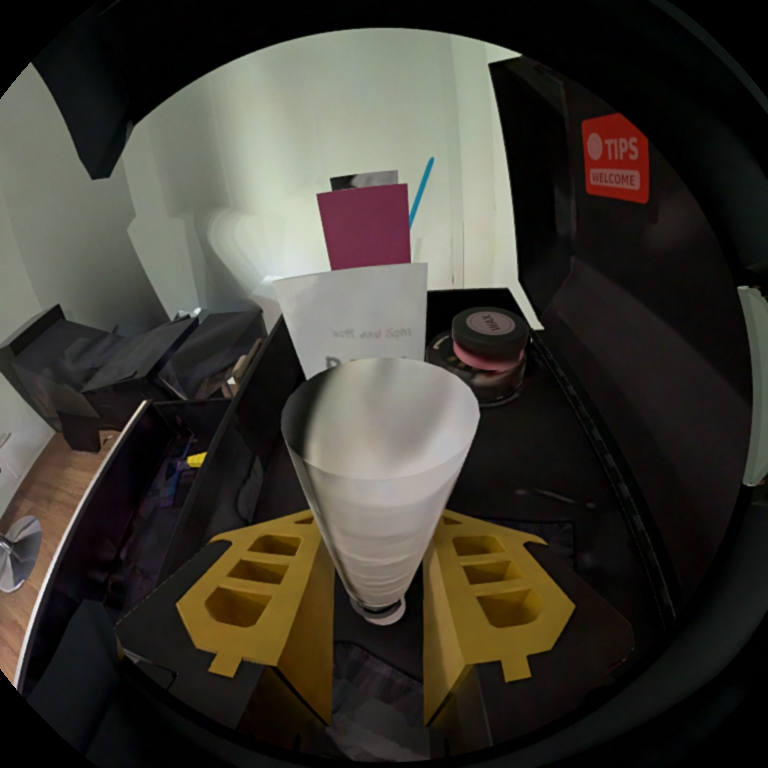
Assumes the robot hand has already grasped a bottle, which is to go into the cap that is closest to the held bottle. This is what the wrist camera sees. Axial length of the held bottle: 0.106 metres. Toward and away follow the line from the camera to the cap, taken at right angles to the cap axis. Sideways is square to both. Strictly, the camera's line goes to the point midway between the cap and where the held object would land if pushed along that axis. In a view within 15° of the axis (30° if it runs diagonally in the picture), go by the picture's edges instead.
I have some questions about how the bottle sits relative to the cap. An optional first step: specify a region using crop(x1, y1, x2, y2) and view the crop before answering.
crop(330, 530, 450, 650)
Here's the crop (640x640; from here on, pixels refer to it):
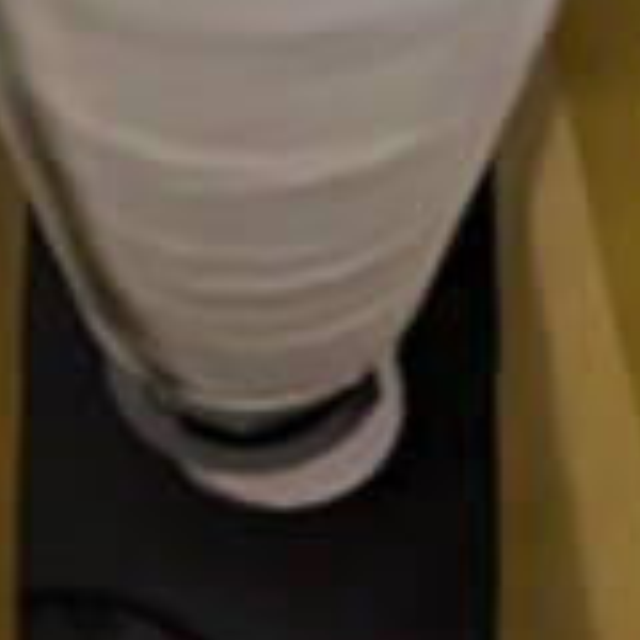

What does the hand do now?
Swing the bottle's back end 7° left and 3° farther from the camera, pivoting on its leading end. Then push it straight in.
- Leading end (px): (243, 333)
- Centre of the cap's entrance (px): (248, 341)
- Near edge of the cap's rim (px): (296, 439)
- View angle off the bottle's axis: 15°
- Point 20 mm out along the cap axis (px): (215, 271)
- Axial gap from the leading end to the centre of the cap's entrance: 0.4 cm
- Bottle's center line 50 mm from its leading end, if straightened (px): (133, 95)
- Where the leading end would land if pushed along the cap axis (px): (248, 344)
